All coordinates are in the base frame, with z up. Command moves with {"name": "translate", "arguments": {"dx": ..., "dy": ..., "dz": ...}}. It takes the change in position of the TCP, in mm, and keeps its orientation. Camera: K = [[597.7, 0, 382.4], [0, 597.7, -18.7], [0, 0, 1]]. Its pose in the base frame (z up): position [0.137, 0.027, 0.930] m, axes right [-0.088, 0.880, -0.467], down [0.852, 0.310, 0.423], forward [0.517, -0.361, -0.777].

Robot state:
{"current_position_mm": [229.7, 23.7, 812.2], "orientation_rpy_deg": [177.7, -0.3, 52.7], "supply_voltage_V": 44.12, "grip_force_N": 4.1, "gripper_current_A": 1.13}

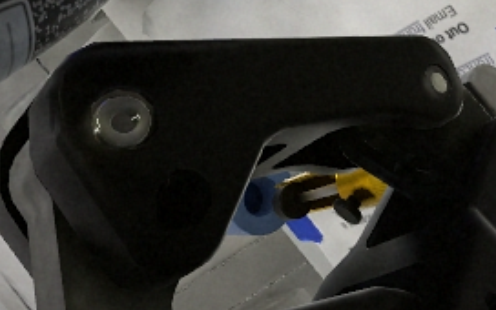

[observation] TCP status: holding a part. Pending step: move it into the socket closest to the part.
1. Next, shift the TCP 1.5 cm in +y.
{"name": "translate", "arguments": {"dx": 0.0, "dy": 15.0, "dz": 0.0}}
